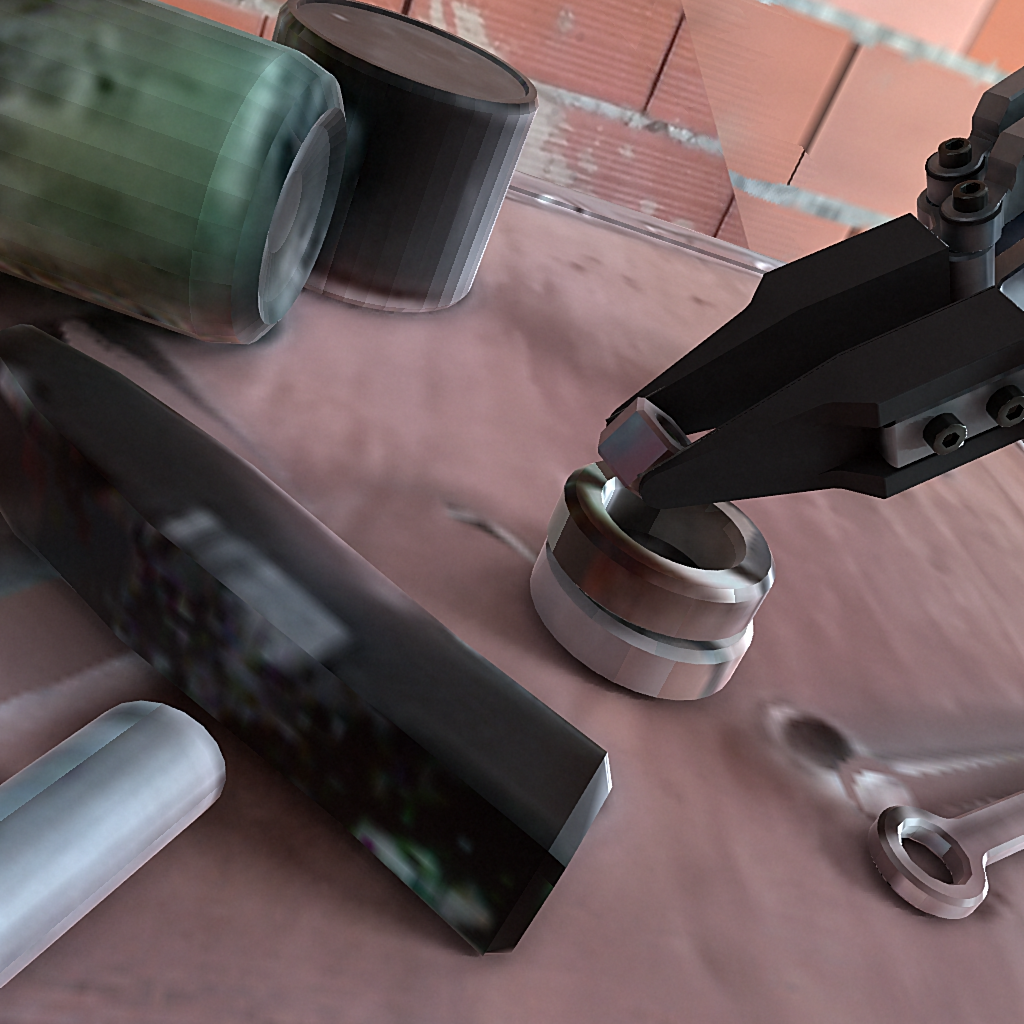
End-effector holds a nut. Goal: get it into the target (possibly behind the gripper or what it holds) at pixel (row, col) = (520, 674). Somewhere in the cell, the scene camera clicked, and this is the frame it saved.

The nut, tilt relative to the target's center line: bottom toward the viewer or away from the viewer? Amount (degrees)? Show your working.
If it were straight, the nut would be seen about 63° from end-on
It's seen about 76° from end-on
Its back end leans 76 - 63 = 13° away from the viewer, so its bottom points toward the viewer
=> Toward, 13°

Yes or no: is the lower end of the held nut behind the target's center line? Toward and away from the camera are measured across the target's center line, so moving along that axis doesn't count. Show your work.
Bottom at (626, 472), target at (674, 520)
Gap along the axis ≈ 6.4 mm
Pushed straight in, it lands at (611, 504)
Its miss has a component of 13.3 px toward the viewer
Scale that way ≈ 2.89 px/mm
Offset = 13.3 / 2.89 = 4.6 mm
=> No
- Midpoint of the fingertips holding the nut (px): (616, 462)
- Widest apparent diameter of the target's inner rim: 154 px
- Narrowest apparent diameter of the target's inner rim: 71 px
